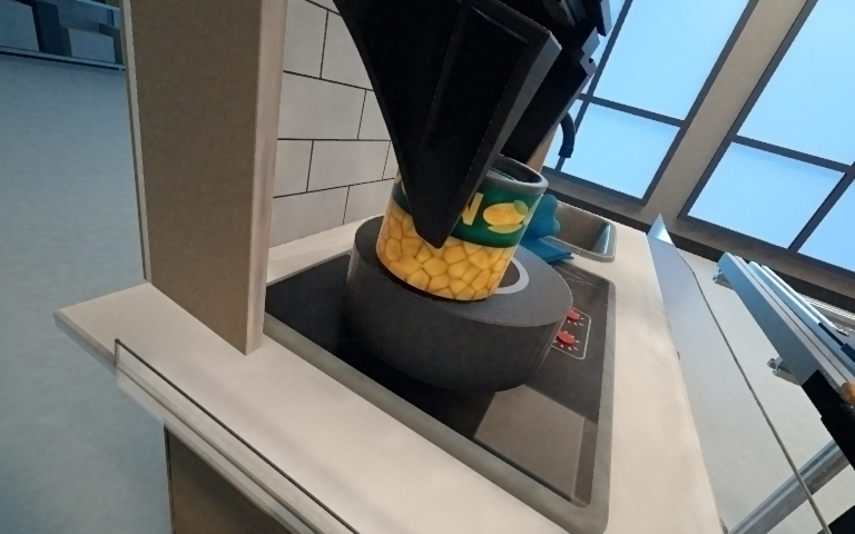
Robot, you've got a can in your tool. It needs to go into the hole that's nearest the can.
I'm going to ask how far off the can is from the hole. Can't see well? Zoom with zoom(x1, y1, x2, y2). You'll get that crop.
zoom(280, 160, 640, 520)
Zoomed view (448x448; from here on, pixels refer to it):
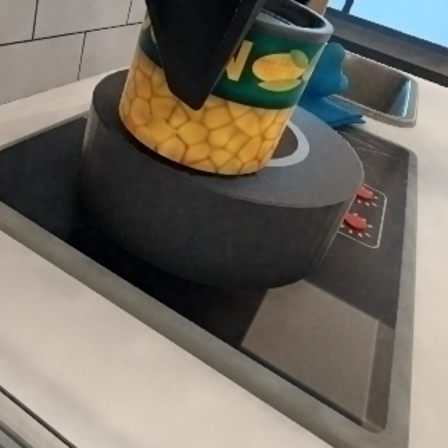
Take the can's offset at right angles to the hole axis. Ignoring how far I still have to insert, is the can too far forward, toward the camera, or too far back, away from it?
It's too far forward.
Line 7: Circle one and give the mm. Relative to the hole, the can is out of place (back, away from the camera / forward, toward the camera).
Forward, toward the camera, 26.8 mm
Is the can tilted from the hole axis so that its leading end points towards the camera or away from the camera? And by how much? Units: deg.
Away, 1°
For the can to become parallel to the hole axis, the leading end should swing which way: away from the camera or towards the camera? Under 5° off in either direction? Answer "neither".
neither
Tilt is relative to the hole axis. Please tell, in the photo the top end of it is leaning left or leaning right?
right
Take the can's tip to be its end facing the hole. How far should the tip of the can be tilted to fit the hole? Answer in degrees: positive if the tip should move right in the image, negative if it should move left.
+3°
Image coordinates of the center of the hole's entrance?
(229, 120)
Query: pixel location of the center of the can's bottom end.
(196, 127)
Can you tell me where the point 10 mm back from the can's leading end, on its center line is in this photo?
(203, 106)
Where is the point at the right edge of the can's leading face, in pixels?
(270, 155)
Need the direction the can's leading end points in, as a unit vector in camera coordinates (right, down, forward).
[-0.30, 0.84, 0.46]
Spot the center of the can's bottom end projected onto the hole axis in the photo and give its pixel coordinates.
(232, 113)
